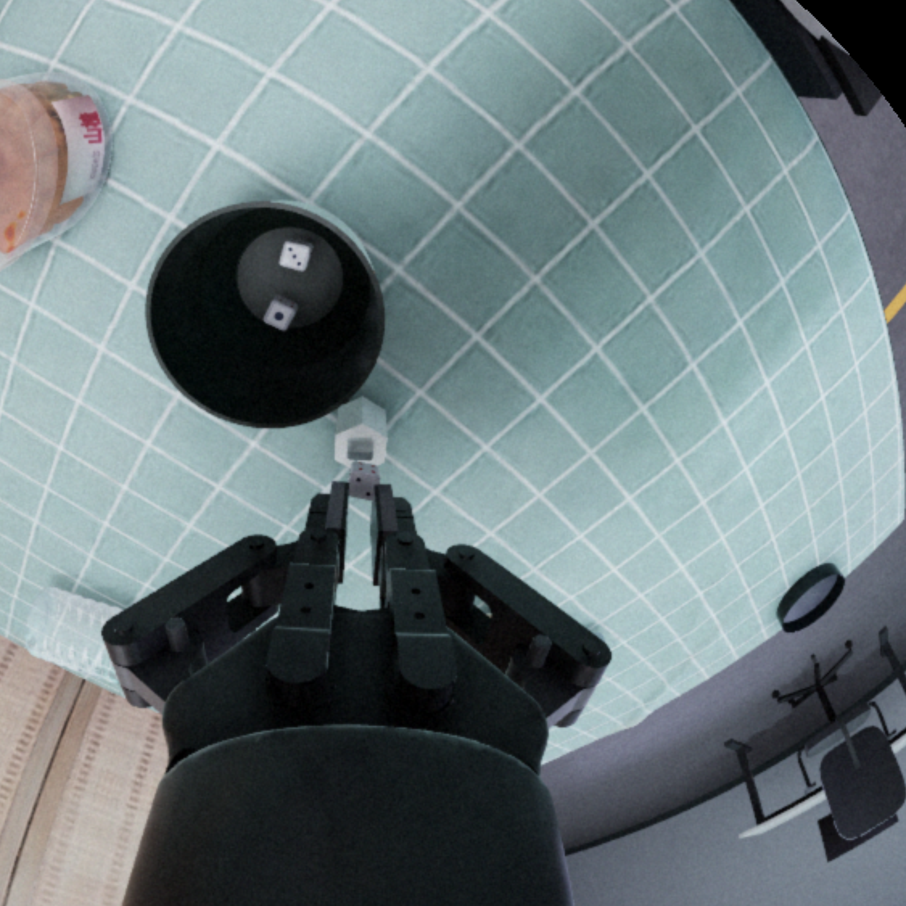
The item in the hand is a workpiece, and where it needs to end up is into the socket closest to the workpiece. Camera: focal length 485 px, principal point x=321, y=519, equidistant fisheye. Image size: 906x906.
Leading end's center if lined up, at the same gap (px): x=359, y=486
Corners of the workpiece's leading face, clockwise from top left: x=352, y=458, x=380, y=464, x=373, y=489, x=346, y=483
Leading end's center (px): x=363, y=474
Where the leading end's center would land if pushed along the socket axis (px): x=363, y=437
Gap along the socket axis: 29 mm

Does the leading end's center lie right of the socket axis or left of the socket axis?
Right

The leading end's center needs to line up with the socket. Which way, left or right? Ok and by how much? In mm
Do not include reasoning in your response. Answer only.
Left, 1 mm
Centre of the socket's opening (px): x=360, y=449

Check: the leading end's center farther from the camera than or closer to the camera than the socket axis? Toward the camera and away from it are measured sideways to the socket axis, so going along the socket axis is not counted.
Closer

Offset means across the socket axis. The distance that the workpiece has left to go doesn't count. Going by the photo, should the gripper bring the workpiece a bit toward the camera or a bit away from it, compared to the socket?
A bit away from the camera, 6 mm.
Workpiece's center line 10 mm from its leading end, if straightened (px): x=363, y=489
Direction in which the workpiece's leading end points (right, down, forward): [0.07, -0.51, 0.86]

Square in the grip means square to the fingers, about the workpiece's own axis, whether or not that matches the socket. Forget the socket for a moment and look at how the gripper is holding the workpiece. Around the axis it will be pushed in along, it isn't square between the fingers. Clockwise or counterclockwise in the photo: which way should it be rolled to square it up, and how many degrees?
counterclockwise, 11 degrees
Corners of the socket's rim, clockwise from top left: x=347, y=436, x=374, y=438, x=372, y=461, x=346, y=459
